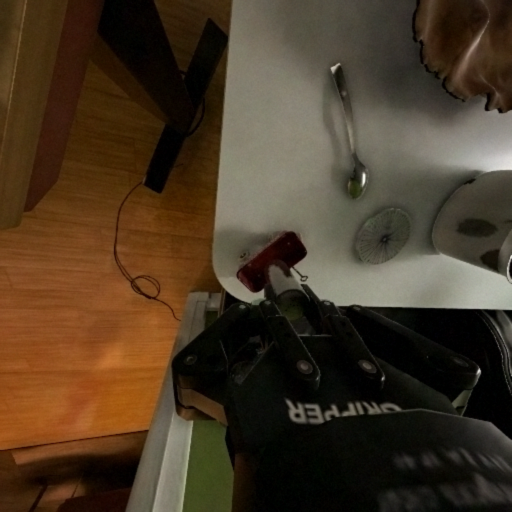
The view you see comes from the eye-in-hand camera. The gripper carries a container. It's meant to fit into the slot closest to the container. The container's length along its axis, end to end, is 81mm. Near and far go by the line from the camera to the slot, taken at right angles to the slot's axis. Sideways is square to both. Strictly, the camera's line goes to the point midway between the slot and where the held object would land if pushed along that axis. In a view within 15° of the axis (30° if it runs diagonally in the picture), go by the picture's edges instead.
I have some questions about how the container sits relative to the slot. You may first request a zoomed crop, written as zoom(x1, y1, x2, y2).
zoom(190, 200, 330, 340)
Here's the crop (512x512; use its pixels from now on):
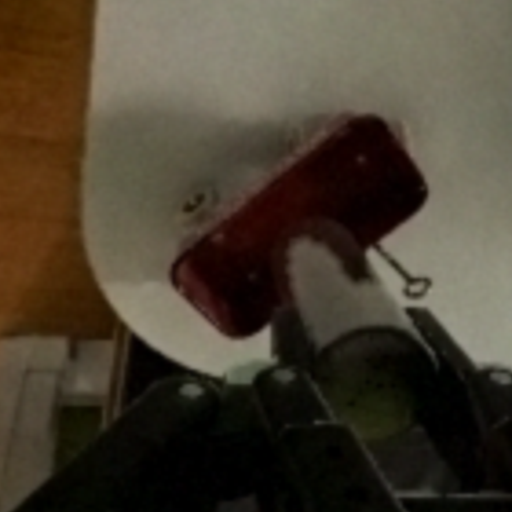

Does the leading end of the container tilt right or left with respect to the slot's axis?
right

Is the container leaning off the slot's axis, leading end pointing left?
no

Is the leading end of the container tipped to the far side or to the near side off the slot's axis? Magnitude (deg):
10.7 deg to the far side
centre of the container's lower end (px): (313, 258)
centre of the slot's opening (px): (300, 235)
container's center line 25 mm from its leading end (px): (327, 286)
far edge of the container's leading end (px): (333, 292)
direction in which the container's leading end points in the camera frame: [-0.05, -0.28, 0.96]
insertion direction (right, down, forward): [-0.18, -0.41, 0.90]

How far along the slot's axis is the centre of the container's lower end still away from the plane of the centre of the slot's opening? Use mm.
Unclear from this far: probably 5 to 29 mm. A closer look would help.
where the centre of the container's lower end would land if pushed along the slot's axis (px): (300, 235)
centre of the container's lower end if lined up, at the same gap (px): (314, 258)
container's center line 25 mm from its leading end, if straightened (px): (336, 296)
